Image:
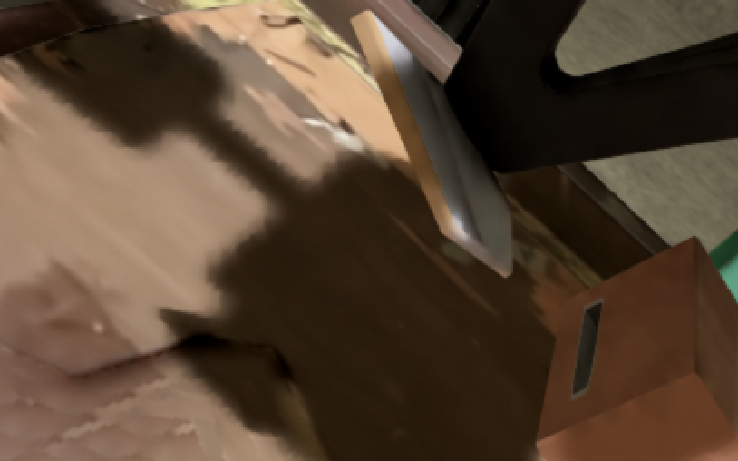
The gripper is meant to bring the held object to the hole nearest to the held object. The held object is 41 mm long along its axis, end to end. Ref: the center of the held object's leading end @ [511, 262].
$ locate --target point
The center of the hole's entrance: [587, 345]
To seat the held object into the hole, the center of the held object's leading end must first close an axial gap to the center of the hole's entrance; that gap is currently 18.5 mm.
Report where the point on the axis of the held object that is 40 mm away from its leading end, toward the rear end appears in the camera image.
[364, 25]
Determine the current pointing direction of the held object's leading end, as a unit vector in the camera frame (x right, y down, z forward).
[0.51, 0.70, 0.50]
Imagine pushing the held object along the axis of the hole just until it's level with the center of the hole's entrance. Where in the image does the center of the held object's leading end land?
[578, 361]
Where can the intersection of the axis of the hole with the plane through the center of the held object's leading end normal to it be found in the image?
[521, 247]
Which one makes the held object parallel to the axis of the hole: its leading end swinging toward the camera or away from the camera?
Toward
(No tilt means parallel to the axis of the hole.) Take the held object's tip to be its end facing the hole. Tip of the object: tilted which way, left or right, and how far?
2.3° to the left
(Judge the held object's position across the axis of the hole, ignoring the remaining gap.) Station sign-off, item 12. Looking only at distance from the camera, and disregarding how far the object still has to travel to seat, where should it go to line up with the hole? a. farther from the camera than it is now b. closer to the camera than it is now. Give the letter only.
a
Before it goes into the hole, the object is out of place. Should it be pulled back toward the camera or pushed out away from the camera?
Pushed out
